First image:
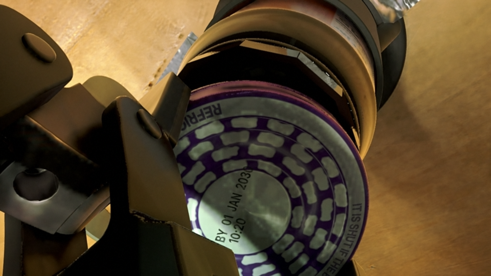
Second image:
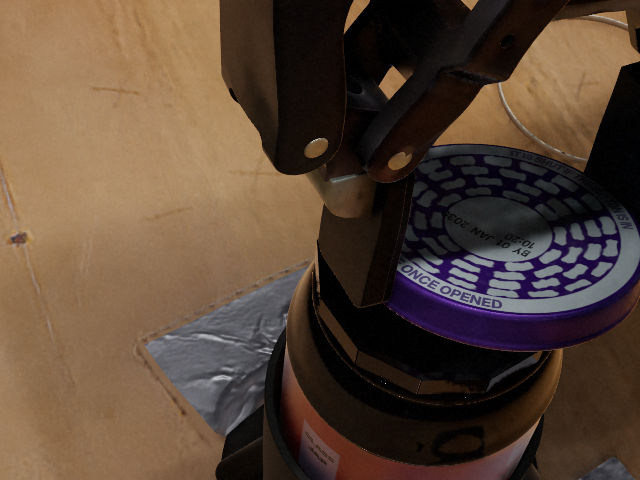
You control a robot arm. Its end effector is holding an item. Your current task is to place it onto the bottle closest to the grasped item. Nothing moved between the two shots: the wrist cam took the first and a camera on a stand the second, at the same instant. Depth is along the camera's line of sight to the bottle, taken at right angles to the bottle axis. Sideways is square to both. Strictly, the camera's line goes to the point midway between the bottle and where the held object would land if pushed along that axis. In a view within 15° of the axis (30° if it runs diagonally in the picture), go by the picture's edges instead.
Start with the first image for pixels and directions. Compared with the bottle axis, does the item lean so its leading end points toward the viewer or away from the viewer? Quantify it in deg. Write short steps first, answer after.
Leading end at [242, 201]
10 mm back along its center line: [246, 218]
If it were straight, that would be at [233, 221]
The difference has a component of 6.9 px toward the viewer
At about 3.25 px/mm, that's 6.9 / 3.25 = 2.1 mm
Its back end leans asin(2.1 / 10) = 12° that way, so its leading end points away from the viewer
So: 12° away
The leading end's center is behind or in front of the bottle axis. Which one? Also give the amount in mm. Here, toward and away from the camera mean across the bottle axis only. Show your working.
The first image: leading end at [242, 201], bottle at [250, 150]
The second image: leading end at [492, 253], bottle at [442, 267]
Let g be the gap along the axis, d the offset away from the first image's camera, and s the offset to the right in the first image
s ≈ 4.2 mm
In the first image it looks 13.4 mm out along the axis: 0.46 g + 0.89 d - 0.03 s = 13.4
In the second image it looks 6.6 mm out along the axis: 0.54 g - 0.34 d + 0.77 s = 6.6
Solving: g = 11.9 mm, d = 9.0 mm
So: 9.0 mm behind
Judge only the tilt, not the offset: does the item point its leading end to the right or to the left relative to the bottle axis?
Left
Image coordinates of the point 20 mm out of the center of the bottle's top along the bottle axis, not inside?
[233, 183]
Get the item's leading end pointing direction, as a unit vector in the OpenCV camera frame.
[-0.12, -0.31, 0.94]
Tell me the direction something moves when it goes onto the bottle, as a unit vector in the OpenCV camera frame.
[0.22, -0.39, 0.90]
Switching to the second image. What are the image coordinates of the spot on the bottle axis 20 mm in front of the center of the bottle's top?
[456, 221]
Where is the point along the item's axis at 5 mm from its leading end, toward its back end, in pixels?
[496, 235]
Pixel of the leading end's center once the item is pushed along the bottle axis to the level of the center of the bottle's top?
[483, 279]
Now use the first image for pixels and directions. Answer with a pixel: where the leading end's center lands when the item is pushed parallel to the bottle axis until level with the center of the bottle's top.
[251, 181]
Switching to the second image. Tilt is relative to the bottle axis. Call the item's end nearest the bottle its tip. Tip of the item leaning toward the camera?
Yes
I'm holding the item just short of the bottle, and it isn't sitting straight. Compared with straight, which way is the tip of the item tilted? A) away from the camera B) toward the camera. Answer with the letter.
B
